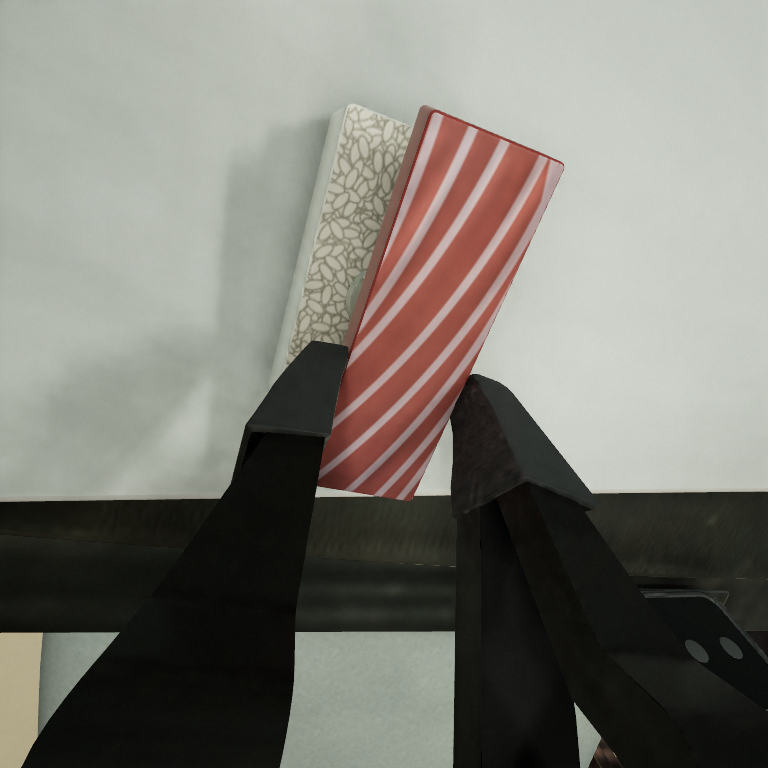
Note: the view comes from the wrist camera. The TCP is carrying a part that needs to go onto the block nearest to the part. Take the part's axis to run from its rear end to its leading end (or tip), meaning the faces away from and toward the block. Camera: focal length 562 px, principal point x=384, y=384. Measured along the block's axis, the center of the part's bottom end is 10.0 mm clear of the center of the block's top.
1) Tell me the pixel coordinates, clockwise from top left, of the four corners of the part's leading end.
x=420, y=102, x=548, y=150, x=405, y=475, x=305, y=457
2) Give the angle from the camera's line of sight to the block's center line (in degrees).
18
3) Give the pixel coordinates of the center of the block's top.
x=382, y=302
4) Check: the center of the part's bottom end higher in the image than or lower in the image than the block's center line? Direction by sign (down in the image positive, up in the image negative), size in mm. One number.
+2
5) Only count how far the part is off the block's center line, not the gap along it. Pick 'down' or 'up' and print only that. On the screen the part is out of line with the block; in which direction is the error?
down
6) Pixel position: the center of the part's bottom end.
x=411, y=322
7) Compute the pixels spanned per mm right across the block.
4.5
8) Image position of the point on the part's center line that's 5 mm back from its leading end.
x=416, y=333
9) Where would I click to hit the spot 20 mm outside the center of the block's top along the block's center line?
x=406, y=325
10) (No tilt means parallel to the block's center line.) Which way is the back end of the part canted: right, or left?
It's canted left.
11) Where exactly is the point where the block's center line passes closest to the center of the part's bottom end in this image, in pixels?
x=393, y=313
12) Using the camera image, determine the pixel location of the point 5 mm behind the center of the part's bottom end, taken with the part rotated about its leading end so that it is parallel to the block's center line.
x=418, y=328
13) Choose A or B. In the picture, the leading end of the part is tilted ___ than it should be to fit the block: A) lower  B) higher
B
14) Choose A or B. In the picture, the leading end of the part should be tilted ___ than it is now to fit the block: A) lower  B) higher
A
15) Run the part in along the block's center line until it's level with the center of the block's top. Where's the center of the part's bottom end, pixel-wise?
x=399, y=311
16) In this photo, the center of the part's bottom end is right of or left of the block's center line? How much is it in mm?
4 mm right
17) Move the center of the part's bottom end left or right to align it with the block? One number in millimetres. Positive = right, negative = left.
-4
